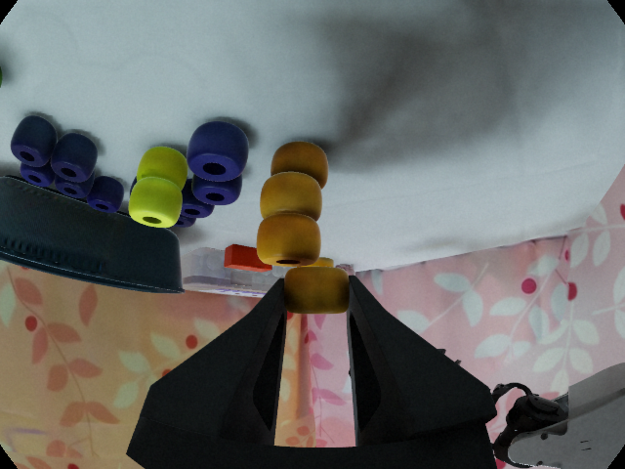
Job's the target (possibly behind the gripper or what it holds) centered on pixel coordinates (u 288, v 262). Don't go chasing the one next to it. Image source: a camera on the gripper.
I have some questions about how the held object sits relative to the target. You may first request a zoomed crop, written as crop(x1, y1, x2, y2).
crop(230, 170, 420, 360)
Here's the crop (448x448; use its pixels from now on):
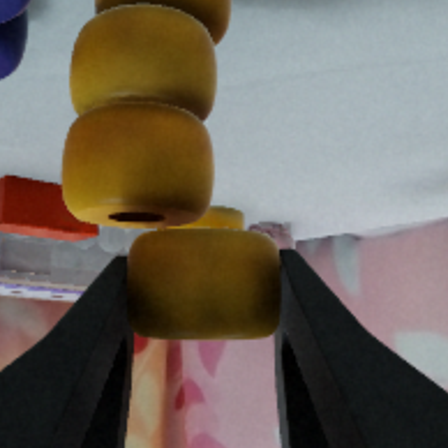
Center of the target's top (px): (137, 218)
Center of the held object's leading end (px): (204, 235)
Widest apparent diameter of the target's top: 136 px
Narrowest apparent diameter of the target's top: 26 px
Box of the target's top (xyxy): [68, 203, 204, 230]
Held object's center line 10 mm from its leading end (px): (204, 290)
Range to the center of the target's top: 11.3 cm
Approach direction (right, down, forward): [0.00, -0.96, 0.30]
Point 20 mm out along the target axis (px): (135, 327)
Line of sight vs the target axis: 79 deg
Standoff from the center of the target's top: 3.2 mm
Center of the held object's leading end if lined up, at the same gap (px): (136, 235)
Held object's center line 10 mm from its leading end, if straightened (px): (205, 290)

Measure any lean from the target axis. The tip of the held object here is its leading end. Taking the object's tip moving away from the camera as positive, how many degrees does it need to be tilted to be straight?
3°

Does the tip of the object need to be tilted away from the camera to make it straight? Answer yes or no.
yes
